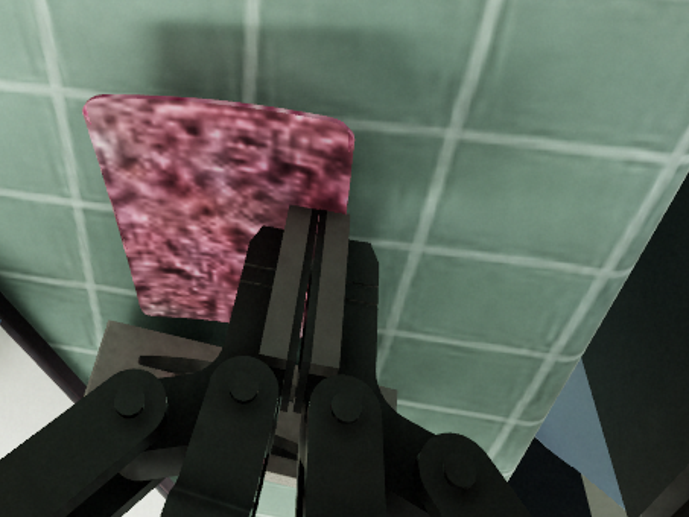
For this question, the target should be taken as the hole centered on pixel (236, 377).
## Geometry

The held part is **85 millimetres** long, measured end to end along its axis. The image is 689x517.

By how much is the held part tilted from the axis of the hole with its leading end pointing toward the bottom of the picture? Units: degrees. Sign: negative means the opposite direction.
15

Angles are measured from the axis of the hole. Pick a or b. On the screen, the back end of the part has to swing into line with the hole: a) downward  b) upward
a

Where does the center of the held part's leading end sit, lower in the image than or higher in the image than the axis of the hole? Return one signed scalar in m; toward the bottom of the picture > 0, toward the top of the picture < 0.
-0.0130

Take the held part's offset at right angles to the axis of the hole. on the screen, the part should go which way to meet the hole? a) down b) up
a

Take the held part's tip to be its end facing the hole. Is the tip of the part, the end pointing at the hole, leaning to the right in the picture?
Yes

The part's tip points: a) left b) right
b

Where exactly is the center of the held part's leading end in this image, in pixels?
x=235, y=325

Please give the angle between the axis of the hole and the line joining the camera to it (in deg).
11 deg

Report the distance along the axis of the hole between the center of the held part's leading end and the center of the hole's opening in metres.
Can't tell exactly from nearly end-on: about 0.0000 to 0.0190 m. A side view would help.

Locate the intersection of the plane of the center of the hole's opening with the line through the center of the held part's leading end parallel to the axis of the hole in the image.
x=233, y=330

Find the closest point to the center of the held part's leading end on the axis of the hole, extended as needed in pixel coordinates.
x=239, y=373
